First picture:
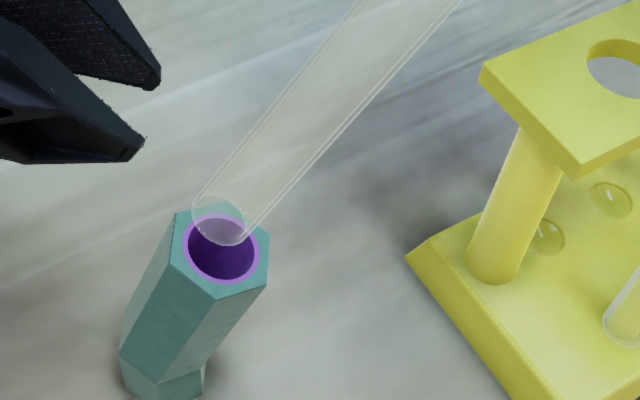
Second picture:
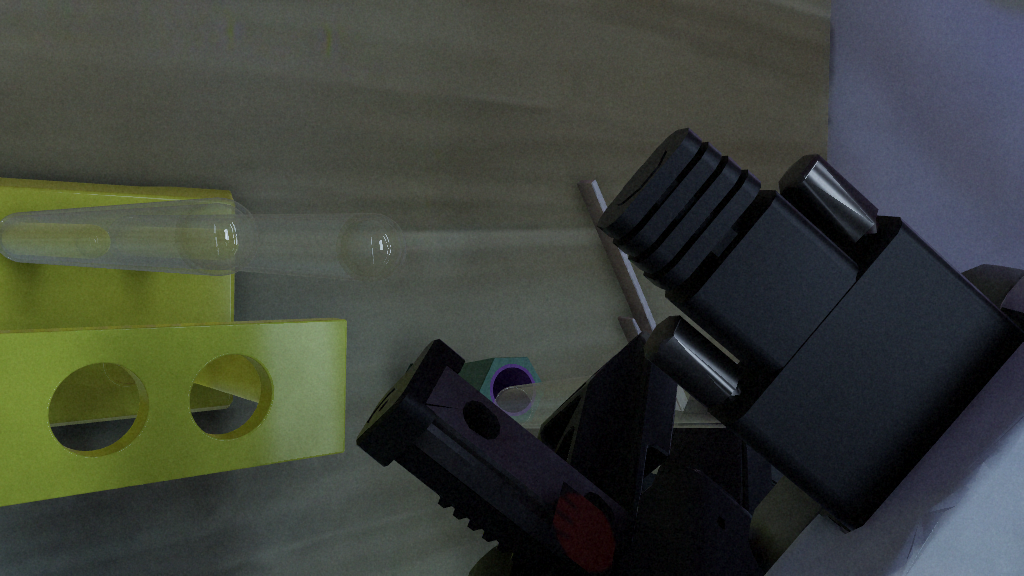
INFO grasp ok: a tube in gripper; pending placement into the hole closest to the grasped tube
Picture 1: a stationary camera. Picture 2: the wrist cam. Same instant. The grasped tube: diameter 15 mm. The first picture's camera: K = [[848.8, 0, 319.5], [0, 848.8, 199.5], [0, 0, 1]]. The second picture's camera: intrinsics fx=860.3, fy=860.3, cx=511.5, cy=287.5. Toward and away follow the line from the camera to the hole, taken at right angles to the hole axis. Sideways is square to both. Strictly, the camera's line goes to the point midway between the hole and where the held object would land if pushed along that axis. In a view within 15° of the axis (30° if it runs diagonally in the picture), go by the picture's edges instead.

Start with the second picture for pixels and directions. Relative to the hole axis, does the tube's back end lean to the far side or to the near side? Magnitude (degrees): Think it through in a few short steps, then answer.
Leading end at [513, 407]
50 mm back along its center line: [561, 404]
If it were straight, that would be at [588, 401]
The difference has a component of 26.0 px to the near side
At about 2.83 px/mm, that's 26.0 / 2.83 = 9.2 mm
Its back end leans asin(9.2 / 50) = 11° that way, so its leading end points to the far side
So: 11° to the near side
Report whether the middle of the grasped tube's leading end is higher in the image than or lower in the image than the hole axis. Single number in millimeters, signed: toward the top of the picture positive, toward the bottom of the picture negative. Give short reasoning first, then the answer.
Leading end at [513, 407], hole at [513, 389]
Gap along the axis ≈ 2.5 mm
Pushed straight in, it lands at [510, 407]
Its miss has a component of 17.2 px toward the bottom of the picture
Scale that way ≈ 2.81 px/mm
Offset = 17.2 / 2.81 = 6.1 mm
So: -6.1
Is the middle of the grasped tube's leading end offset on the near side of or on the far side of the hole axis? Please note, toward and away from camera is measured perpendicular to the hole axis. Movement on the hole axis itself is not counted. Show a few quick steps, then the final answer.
The second picture: leading end at [513, 407], hole at [513, 389]
The first picture: leading end at [219, 219], hole at [221, 248]
Let g be the gap along the axis, d the offset away from the second picture's camera, and s the offset downward in the second picture
s ≈ 6.1 mm
In the second picture it looks -0.5 mm out along the axis: 0.46 g + 0.89 d - 0.02 s = -0.5
In the first picture it looks 5.5 mm out along the axis: 0.55 g - 0.69 d + 0.48 s = 5.5
Solving: g = 2.5 mm, d = -1.7 mm
So: Near side
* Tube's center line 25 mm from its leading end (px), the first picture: [272, 158]
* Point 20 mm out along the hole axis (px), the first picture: [249, 205]
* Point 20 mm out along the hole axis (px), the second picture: [540, 386]
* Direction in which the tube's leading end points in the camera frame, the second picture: [-0.28, 0.15, 0.95]
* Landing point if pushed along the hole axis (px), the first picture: [216, 224]
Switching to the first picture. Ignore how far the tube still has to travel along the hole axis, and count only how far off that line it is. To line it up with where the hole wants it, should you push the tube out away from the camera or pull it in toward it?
Pull in
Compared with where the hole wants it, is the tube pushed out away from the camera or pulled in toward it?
Pushed out
